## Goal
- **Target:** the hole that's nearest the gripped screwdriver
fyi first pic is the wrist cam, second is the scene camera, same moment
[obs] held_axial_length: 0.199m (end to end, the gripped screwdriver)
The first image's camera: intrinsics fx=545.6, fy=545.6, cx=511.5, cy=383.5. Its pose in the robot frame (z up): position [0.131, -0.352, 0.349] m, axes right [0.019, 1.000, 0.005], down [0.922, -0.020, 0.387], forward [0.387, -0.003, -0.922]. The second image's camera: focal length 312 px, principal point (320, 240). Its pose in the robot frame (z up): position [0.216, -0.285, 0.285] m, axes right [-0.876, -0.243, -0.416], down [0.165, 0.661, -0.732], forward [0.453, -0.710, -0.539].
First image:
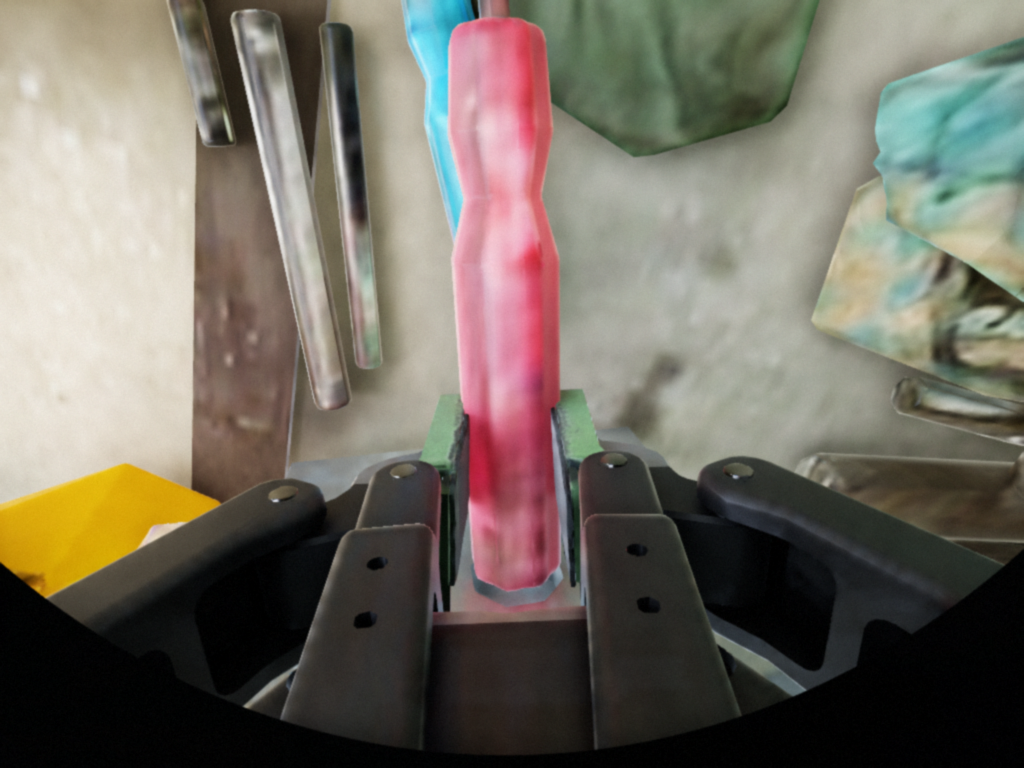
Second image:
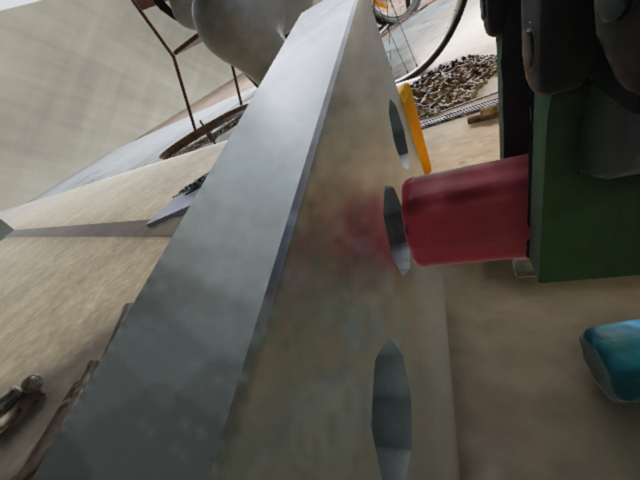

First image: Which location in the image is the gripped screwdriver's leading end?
(516, 566)

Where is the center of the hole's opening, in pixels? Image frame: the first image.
(516, 571)

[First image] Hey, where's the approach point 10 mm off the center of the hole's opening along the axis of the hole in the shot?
(515, 541)

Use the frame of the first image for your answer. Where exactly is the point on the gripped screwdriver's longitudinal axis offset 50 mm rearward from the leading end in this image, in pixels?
(507, 389)

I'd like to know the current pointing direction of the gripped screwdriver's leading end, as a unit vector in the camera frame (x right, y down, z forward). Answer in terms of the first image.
[0.04, 0.94, 0.33]

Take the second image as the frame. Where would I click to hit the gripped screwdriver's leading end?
(408, 223)

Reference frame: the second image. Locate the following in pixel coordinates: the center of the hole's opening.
(397, 229)

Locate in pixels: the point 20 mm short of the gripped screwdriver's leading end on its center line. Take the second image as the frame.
(493, 210)

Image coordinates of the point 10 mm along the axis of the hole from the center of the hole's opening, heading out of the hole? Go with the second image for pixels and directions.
(436, 222)

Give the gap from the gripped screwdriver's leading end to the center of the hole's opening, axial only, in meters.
0.003 m

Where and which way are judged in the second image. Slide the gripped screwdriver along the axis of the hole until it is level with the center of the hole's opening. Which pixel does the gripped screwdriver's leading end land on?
(396, 225)

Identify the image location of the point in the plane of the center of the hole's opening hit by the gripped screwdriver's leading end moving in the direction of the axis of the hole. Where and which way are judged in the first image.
(516, 575)

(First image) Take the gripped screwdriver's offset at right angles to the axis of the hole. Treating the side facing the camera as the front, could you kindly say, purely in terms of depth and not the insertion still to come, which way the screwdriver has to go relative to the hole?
Toward the back

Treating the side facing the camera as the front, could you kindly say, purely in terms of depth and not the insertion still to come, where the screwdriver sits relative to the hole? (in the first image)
In front of it

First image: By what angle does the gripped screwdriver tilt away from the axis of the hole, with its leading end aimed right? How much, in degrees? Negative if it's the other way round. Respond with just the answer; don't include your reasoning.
1.4

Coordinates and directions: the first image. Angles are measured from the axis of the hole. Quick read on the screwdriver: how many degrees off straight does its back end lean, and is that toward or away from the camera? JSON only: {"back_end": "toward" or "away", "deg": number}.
{"back_end": "away", "deg": 3.7}

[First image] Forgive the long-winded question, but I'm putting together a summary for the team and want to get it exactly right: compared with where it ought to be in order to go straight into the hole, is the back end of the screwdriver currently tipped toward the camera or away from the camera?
Away
